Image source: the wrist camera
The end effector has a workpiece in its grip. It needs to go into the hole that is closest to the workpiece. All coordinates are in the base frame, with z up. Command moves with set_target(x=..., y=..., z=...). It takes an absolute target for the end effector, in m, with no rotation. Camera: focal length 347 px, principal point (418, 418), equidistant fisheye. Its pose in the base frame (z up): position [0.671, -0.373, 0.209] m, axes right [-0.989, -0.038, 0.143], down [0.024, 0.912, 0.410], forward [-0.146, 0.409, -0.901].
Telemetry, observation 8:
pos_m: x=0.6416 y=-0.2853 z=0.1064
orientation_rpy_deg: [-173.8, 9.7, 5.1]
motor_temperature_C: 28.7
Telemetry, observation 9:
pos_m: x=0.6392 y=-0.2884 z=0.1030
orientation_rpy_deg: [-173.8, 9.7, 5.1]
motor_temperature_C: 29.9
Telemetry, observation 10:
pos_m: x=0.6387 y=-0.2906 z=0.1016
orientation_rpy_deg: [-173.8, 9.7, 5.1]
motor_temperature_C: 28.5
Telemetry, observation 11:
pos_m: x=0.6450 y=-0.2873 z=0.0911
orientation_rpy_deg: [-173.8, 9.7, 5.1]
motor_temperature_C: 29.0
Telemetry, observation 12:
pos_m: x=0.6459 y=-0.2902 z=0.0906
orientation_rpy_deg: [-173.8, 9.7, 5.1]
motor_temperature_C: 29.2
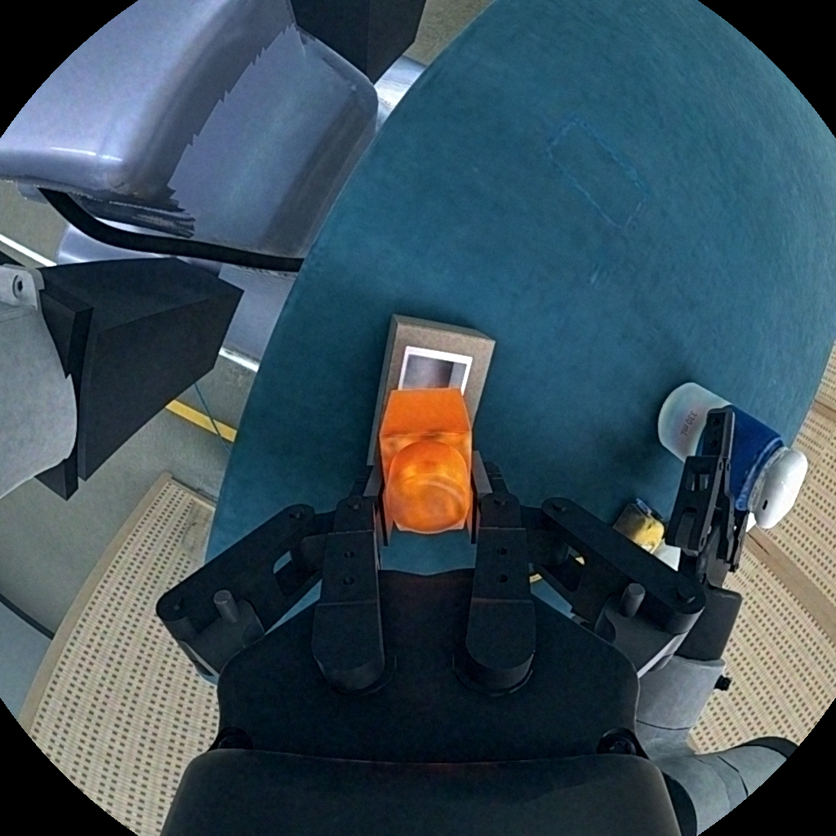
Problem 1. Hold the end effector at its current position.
set_target(x=0.6459, y=-0.2902, z=0.0906)

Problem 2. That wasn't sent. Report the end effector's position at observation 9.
x=0.6392 y=-0.2884 z=0.1030

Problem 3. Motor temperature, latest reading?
29.2 C
